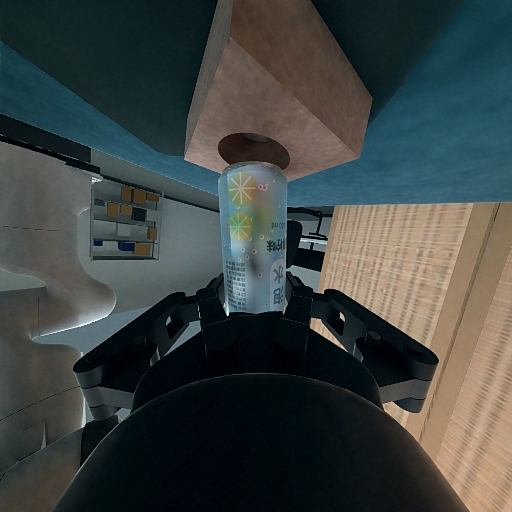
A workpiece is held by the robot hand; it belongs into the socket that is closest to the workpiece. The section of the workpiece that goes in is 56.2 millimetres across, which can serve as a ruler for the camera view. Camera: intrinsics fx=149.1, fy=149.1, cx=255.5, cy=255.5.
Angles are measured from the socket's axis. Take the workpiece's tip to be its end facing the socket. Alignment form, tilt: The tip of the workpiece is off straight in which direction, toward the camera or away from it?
The tip is off straight by 4° toward the camera.

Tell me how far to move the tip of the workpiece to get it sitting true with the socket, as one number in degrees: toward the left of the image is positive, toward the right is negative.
-10°
